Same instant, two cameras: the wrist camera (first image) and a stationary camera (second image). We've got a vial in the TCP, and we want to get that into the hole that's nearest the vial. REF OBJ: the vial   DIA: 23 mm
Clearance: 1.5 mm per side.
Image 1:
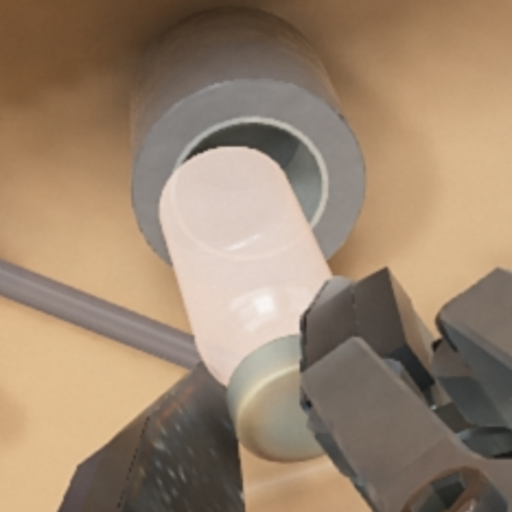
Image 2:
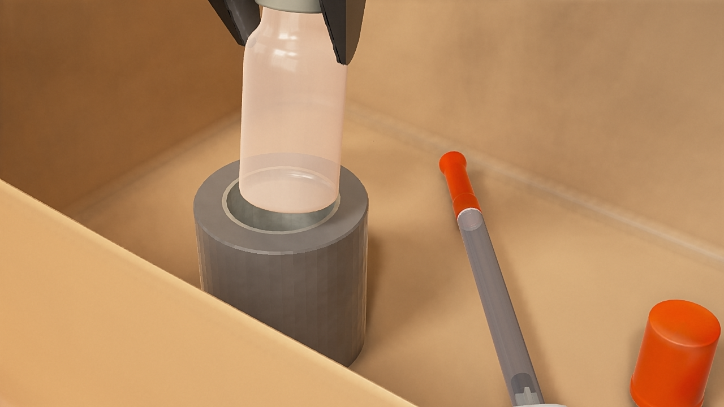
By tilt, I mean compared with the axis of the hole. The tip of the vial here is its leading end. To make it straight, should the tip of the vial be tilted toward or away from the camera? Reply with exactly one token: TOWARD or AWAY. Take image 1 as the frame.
AWAY
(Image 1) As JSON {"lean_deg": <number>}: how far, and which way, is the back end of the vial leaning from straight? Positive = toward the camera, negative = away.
{"lean_deg": -11}
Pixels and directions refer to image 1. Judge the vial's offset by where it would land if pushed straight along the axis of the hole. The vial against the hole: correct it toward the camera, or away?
away
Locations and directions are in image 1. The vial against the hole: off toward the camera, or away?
toward the camera
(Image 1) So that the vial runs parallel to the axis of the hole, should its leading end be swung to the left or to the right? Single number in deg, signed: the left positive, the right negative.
-7
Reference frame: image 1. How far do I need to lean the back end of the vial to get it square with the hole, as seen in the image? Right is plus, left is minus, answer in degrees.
-7°
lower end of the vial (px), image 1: (222, 197)
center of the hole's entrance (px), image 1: (249, 190)
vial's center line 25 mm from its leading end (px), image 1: (257, 290)
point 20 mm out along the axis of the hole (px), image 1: (261, 244)
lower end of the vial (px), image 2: (288, 196)
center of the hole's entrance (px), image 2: (281, 198)
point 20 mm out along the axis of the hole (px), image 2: (278, 127)
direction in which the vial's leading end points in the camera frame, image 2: [-0.08, 0.92, 0.39]
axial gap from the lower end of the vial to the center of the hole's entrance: 0.4 cm
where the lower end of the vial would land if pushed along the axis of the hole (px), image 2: (289, 210)
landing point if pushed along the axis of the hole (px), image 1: (220, 187)
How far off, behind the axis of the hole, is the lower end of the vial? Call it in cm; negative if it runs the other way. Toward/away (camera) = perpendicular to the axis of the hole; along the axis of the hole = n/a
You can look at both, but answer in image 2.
-0.5
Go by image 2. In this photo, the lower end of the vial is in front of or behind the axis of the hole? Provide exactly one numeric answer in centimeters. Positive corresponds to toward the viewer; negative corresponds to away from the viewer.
0.5
